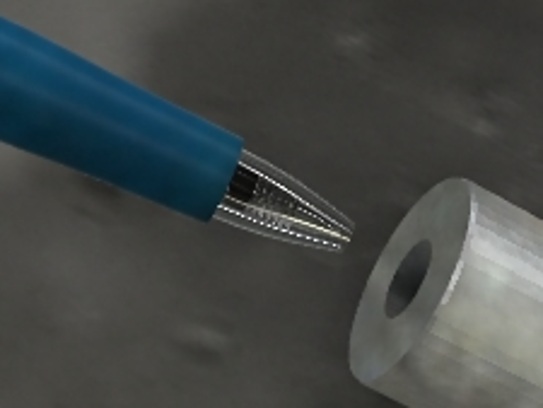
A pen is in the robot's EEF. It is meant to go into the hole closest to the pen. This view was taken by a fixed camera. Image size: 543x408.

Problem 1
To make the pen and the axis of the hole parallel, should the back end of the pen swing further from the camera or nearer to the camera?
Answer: Nearer
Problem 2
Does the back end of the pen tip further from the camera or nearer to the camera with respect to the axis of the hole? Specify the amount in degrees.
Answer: Further, 6 degrees
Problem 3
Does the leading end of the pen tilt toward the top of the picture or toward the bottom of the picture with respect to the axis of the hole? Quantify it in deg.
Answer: Up, 3 degrees
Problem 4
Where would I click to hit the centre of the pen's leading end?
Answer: (347, 237)
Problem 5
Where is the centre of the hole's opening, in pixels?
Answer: (408, 278)
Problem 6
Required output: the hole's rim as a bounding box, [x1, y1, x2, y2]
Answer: [384, 239, 432, 318]
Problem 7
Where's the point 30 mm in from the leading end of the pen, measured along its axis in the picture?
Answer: (87, 119)
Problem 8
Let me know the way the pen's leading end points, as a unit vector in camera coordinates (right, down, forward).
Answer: [0.88, 0.38, 0.30]
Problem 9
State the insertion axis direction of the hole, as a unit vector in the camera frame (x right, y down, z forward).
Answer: [0.82, 0.40, 0.40]
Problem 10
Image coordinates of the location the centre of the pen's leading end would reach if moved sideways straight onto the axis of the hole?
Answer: (337, 242)
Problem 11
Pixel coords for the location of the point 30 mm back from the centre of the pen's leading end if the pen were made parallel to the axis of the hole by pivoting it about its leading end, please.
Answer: (96, 107)
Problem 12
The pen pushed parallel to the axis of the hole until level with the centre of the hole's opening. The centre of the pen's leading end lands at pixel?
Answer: (418, 274)
